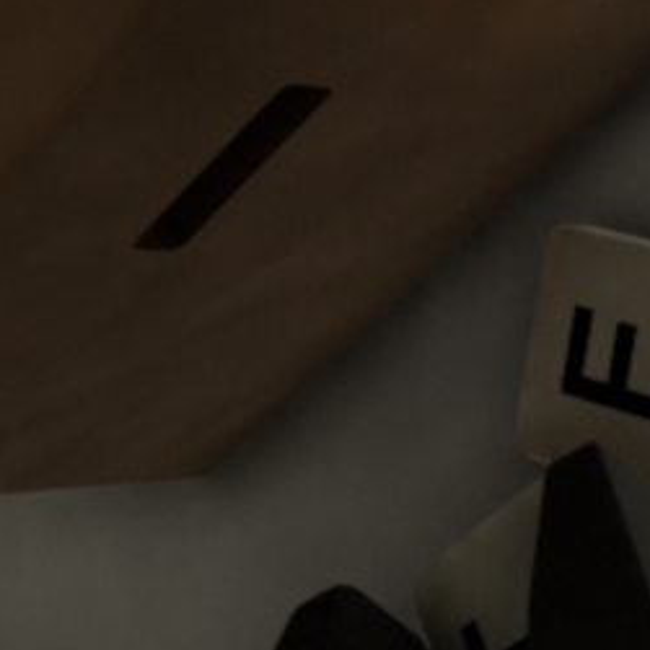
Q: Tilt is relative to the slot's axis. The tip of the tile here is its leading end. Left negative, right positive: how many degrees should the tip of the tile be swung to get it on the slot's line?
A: -7°
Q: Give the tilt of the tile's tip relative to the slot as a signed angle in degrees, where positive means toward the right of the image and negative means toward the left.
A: +7°
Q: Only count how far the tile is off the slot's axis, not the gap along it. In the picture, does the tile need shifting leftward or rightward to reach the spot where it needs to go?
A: It needs shifting leftward.
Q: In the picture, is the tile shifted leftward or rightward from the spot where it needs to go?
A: It's shifted rightward.
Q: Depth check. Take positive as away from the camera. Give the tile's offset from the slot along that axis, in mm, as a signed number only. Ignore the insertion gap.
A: +6.1
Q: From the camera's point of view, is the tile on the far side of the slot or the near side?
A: The far side
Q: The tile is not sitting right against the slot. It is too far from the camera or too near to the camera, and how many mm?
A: Too far from the camera, by 6.1 mm.
